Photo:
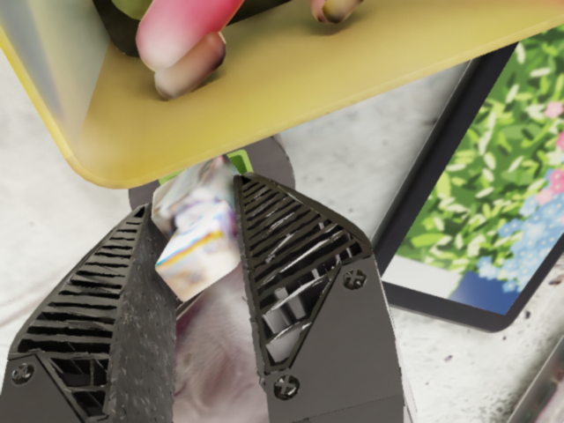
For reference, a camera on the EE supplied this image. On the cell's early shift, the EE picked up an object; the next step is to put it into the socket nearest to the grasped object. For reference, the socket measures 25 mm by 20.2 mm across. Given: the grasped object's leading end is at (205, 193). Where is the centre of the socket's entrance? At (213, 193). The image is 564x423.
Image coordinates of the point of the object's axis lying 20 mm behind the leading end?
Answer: (209, 221)

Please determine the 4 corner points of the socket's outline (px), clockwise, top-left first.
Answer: (164, 179), (240, 153), (260, 207), (187, 231)

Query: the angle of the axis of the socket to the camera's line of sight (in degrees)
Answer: 28

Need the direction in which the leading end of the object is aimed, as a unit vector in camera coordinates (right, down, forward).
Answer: [-0.16, -0.38, 0.91]

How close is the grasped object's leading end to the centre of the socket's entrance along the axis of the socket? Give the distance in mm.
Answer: 22.0 mm

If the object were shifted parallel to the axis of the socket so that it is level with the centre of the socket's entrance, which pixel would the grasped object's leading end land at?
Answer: (202, 159)

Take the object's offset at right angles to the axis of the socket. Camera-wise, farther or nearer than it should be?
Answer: Nearer

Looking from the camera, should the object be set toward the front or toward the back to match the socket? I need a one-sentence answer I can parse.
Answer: It should be set toward the back.

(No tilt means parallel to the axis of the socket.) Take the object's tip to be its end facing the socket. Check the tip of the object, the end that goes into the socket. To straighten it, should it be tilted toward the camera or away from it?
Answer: Toward the camera

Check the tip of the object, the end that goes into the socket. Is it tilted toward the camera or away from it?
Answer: Away from it

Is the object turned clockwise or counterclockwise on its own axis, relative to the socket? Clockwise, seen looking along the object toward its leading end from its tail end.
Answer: Counterclockwise

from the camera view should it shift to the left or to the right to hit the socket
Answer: to the right

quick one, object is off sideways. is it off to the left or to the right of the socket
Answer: to the left

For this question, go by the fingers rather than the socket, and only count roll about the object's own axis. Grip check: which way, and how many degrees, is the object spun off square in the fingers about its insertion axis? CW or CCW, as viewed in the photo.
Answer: CCW 14°

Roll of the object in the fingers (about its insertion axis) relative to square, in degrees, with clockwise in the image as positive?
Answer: -14°

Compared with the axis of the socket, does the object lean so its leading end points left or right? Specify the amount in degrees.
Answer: 1° left
